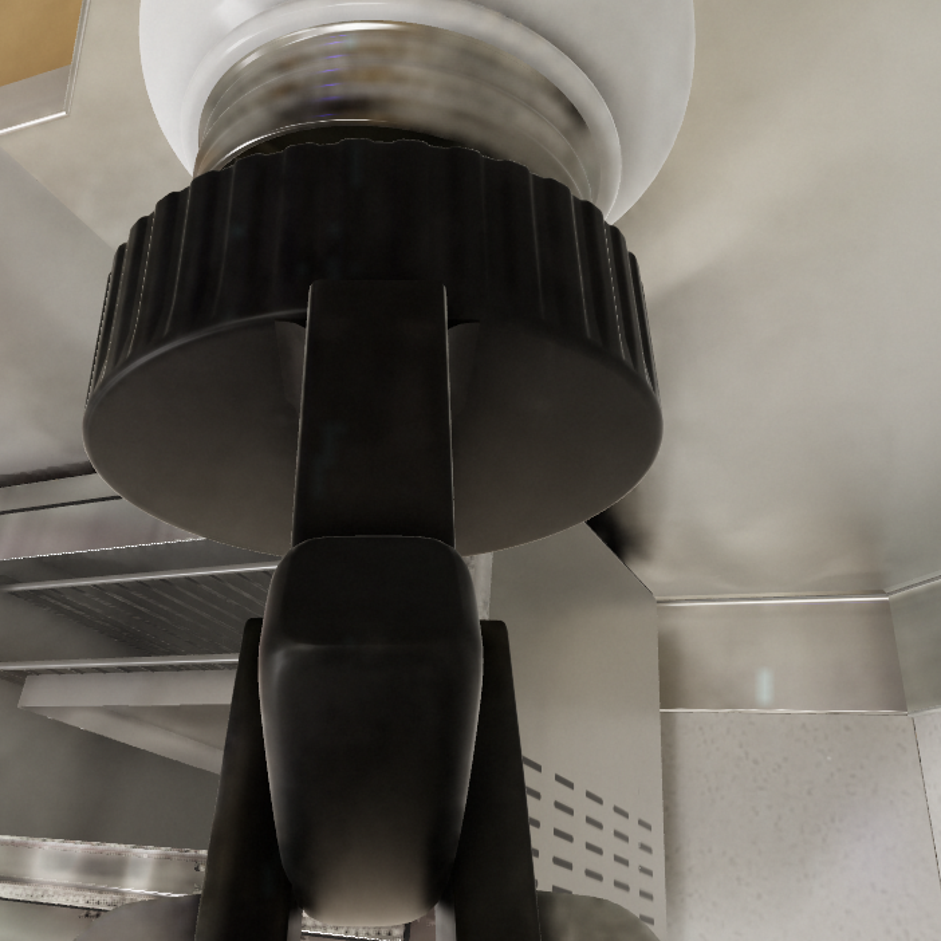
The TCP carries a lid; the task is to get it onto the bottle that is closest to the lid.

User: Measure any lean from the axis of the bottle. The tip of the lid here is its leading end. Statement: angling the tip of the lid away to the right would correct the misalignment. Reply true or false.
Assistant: true
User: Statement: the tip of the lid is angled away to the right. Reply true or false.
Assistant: false
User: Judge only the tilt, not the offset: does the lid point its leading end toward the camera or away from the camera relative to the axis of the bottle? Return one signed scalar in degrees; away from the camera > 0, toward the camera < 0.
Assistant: 1
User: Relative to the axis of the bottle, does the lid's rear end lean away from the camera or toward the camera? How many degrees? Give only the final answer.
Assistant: 1° toward
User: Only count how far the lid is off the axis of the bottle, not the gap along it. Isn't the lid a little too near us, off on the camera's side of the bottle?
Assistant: Yes
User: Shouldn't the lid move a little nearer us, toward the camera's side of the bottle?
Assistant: No
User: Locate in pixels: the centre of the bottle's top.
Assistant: x=384, y=260
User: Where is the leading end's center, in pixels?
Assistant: x=377, y=317
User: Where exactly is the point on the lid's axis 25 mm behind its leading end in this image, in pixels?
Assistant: x=376, y=495
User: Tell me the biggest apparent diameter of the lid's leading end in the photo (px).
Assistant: 532
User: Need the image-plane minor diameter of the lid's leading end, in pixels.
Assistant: 299
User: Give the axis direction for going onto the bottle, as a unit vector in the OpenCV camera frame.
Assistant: [0.11, -0.81, 0.57]
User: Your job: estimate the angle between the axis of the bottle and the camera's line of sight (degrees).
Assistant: 54
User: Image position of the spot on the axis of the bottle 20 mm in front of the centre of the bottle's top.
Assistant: x=365, y=381
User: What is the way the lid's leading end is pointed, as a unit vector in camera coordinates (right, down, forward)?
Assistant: [-0.02, -0.81, 0.58]
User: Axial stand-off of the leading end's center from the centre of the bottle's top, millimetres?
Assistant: 13 mm
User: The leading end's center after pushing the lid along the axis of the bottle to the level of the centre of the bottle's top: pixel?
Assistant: x=389, y=240
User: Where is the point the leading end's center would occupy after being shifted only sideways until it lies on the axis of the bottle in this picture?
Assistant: x=372, y=336
